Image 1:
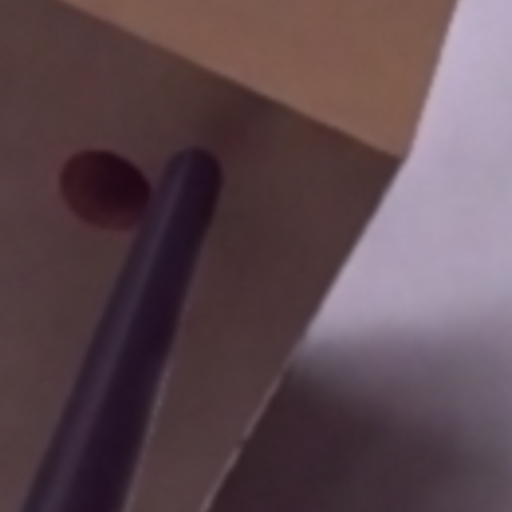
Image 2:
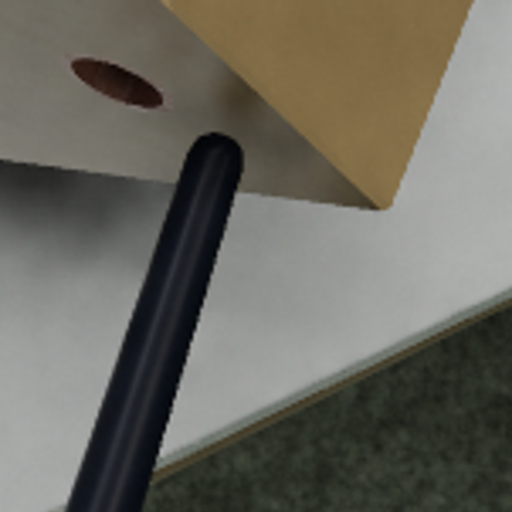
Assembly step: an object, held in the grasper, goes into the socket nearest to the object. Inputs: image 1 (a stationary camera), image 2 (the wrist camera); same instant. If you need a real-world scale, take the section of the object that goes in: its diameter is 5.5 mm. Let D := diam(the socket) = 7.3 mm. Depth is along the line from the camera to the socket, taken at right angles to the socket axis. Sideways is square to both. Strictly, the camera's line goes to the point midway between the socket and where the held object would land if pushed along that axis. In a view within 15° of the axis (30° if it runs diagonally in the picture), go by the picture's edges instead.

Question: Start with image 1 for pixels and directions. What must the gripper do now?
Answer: Swing the object's tail end 4° to the left and 3° further from the camera, pivoting on its leading end. Move the object 0.0049 m to the left and 0.0072 m further from the camera. Then slide it straight in.
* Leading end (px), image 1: (198, 160)
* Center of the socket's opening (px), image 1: (105, 190)
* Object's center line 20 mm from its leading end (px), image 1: (132, 347)
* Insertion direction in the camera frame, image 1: [0.33, -0.57, 0.75]
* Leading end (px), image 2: (223, 135)
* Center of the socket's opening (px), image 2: (117, 83)
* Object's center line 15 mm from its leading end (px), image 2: (162, 326)
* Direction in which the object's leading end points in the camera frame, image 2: [0.30, -0.95, 0.09]
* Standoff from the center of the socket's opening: 0.0008 m
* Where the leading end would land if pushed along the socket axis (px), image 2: (227, 125)
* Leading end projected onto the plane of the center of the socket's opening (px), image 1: (201, 154)

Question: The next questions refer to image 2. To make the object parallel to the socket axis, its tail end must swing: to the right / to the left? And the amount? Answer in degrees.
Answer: 5° left

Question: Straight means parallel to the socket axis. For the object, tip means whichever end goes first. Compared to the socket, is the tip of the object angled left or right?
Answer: Left.

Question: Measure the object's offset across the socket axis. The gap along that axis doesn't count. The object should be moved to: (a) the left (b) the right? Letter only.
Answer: a

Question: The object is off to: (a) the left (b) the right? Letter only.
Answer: b
